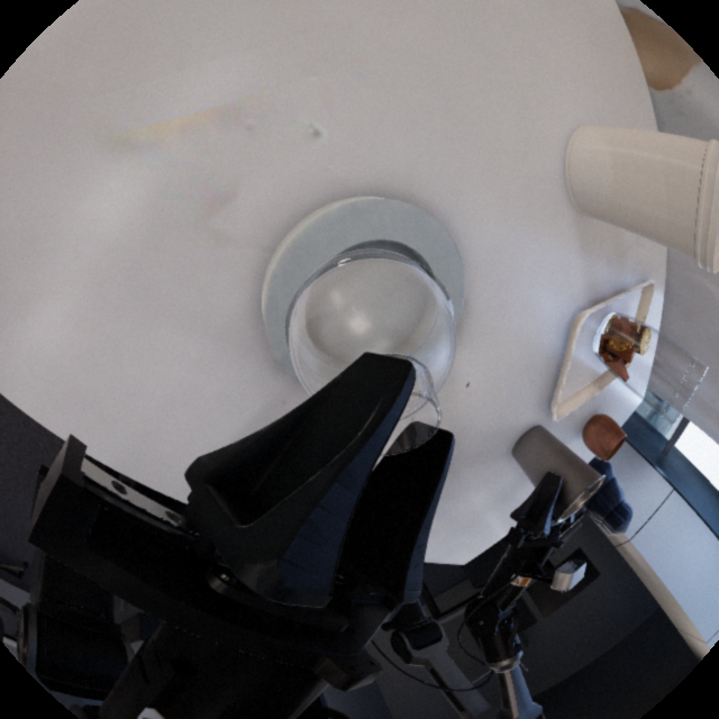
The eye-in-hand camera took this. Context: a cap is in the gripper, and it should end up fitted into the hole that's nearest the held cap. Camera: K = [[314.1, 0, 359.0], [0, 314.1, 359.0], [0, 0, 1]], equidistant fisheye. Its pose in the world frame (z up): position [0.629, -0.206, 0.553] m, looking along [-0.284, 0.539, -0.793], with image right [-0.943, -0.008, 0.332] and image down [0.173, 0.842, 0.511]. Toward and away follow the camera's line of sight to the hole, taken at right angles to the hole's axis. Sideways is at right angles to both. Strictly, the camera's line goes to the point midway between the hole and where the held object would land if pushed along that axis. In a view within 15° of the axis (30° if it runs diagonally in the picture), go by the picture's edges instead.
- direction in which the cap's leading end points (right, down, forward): [-0.09, -0.65, 0.76]
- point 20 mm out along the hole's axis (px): [389, 324]
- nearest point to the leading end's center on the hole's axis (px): [384, 319]
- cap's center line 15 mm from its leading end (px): [371, 333]
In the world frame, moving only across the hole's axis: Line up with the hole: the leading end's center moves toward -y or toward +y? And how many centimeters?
0.25 cm +y
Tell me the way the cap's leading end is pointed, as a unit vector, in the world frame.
[-0.24, -0.14, -0.96]
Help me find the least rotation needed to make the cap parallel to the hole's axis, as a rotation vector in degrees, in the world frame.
[8, -14, 0]
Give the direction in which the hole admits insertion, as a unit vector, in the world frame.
[0.00, 0.00, -1.00]
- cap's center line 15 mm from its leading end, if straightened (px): [378, 329]
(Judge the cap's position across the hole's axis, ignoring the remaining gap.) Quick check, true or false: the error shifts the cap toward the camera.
True
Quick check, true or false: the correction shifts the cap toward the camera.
False
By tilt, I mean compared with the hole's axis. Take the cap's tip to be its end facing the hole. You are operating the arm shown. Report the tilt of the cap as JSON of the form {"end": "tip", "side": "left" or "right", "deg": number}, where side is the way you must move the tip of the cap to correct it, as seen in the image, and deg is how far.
{"end": "tip", "side": "left", "deg": 15.8}
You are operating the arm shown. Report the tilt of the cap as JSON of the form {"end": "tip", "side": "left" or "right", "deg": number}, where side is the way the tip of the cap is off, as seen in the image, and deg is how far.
{"end": "tip", "side": "right", "deg": 15.8}
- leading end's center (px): [368, 317]
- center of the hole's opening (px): [376, 310]
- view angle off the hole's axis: 32.4 deg
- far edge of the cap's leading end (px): [406, 359]
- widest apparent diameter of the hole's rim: 142 px
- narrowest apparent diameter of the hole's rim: 121 px
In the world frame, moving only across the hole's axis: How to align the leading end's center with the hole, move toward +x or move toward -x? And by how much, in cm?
1.00 cm -x
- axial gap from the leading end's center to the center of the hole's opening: 1.27 cm
